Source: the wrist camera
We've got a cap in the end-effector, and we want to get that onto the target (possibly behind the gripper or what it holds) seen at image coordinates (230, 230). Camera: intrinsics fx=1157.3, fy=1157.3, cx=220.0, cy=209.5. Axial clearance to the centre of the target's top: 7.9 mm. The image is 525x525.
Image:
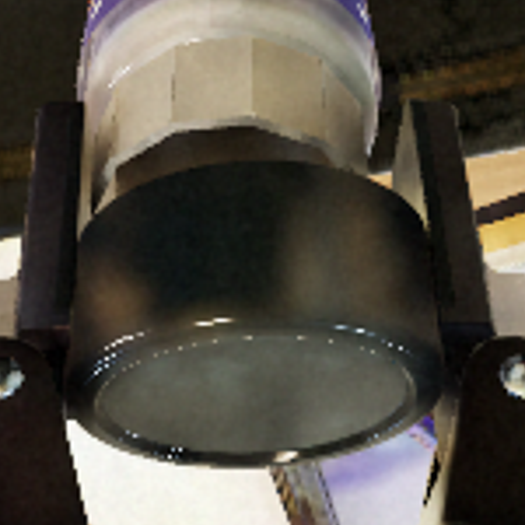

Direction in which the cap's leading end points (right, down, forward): [0.00, -0.84, 0.54]
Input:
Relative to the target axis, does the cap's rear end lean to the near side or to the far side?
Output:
Far side
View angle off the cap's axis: 60 degrees
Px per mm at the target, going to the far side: 5.3
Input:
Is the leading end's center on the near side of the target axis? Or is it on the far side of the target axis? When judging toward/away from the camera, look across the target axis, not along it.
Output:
Near side
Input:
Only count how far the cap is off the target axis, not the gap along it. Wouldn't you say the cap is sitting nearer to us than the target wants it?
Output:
Yes
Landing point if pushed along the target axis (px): [253, 211]
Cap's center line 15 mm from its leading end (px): [256, 361]
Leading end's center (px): [253, 253]
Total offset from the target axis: 5 mm
